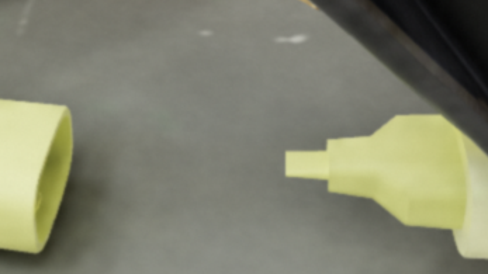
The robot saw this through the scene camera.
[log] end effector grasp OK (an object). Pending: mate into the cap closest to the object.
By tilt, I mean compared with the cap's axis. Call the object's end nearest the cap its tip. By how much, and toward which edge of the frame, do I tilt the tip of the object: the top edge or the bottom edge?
4° toward the top edge
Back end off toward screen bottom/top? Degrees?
Toward screen top, 4°
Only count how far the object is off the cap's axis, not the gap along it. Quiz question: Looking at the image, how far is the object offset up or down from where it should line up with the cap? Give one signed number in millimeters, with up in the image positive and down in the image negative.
+5.9 mm
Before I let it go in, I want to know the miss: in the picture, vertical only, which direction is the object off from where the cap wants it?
Up
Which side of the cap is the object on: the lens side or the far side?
the lens side
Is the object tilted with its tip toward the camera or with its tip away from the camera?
It's tilted 4° with its tip away from the camera.
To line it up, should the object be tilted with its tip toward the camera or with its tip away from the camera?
Tilt it 4° with its tip toward the camera.
